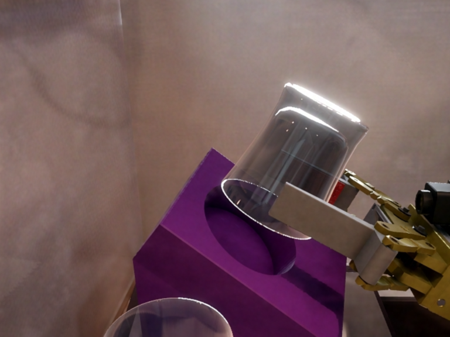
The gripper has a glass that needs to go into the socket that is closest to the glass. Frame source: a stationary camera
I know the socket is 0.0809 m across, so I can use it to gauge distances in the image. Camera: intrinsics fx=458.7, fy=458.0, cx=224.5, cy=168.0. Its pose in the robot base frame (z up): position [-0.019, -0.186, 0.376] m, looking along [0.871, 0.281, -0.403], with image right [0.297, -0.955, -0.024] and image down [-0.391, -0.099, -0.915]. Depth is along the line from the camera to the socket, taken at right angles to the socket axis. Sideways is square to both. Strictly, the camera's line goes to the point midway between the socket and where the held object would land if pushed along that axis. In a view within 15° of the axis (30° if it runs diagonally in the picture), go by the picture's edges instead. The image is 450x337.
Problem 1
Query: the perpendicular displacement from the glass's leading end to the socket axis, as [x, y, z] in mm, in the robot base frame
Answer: [-3.9, -0.5, -0.6]

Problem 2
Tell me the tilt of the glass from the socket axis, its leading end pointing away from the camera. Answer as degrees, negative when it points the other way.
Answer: -13

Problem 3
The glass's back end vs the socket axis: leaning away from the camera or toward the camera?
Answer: away

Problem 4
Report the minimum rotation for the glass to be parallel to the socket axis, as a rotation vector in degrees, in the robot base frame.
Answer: [10, -12, -9]

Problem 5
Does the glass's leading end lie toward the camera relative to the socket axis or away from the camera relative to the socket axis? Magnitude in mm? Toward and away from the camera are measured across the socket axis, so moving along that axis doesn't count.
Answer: away, 3.7 mm

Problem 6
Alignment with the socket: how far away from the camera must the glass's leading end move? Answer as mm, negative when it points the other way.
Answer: -3.7

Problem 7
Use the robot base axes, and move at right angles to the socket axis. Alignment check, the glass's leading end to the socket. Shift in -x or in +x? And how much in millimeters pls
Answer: -x, 3.9 mm

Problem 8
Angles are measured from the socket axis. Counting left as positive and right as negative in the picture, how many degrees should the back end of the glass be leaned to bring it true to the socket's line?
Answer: -13°

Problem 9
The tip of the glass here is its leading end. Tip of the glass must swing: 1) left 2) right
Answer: 1

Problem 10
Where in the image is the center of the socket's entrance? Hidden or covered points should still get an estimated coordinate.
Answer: [251, 226]

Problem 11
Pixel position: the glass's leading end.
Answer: [267, 207]

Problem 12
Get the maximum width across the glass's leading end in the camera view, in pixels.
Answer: 107 px

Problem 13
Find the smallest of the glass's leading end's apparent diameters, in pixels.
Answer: 33 px

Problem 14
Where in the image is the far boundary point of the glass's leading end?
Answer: [280, 197]

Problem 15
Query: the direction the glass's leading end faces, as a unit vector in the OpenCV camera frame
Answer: [-0.45, 0.85, 0.28]

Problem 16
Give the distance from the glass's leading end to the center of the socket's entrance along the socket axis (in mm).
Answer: 19.2 mm

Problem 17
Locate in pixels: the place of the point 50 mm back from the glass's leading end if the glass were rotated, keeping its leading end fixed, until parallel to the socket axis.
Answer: [311, 160]

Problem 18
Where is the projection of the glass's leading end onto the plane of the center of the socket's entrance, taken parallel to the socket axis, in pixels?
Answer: [252, 223]
